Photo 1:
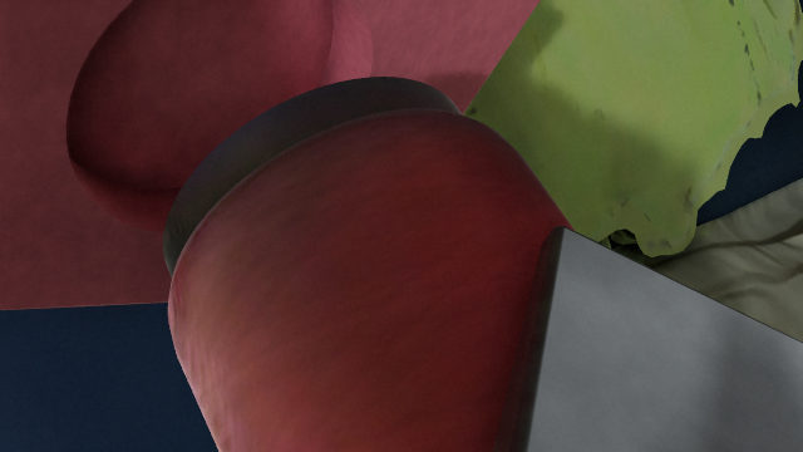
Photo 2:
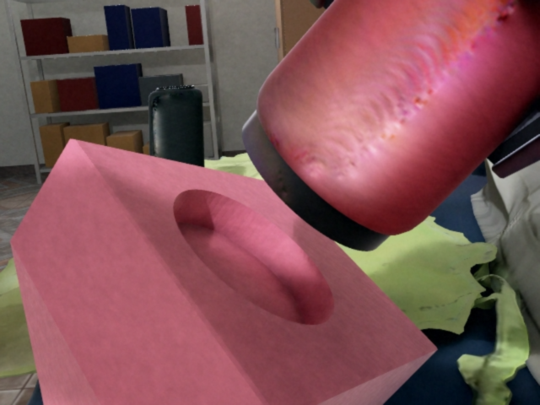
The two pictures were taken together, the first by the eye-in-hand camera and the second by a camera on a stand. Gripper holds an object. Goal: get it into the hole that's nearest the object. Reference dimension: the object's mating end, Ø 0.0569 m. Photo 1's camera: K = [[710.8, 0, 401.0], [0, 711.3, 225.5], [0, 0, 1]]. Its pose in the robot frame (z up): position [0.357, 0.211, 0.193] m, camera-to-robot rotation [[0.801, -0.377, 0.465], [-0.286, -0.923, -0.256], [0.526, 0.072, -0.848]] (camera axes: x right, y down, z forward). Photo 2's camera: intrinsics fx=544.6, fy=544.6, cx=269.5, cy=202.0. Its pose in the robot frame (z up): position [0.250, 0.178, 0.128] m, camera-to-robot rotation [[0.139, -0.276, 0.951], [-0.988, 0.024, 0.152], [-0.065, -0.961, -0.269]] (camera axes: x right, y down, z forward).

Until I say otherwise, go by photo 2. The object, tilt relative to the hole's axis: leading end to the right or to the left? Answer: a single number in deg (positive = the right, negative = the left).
-5
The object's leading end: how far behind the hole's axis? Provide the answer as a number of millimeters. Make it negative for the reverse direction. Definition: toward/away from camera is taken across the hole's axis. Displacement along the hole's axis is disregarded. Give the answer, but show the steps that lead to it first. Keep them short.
Photo 2: leading end at (314, 181), hole at (257, 251)
Photo 1: leading end at (326, 206), hole at (237, 108)
Let g be the gap along the axis, d the offset away from photo 2's camera, and s the offset to the right in photo 2
s ≈ 0.5 mm
In photo 2 it looks 25.6 mm out along the axis: 0.92 g + 0.38 d = 25.6
In photo 1 it looks 0.7 mm across the axis (right is positive): 0.84 d - 0.55 s = 0.7
Solving: g = 27.3 mm, d = 1.2 mm
=> 1.2
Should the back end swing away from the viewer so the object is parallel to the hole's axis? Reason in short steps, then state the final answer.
If it were straight, the object would be seen about 77° from end-on
It's seen about 69° from end-on
Its back end leans 77 - 69 = 8° toward the viewer, so its leading end points away from the viewer
=> yes
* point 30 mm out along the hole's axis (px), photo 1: (329, 217)
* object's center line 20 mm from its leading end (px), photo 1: (382, 305)
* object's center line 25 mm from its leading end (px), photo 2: (374, 117)
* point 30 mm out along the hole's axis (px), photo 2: (318, 173)
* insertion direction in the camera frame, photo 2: [-0.58, 0.76, 0.30]
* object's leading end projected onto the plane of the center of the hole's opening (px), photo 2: (259, 251)
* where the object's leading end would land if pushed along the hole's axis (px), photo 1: (243, 109)
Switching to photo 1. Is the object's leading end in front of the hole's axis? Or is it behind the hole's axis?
behind
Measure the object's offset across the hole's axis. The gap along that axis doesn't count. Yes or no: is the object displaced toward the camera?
No
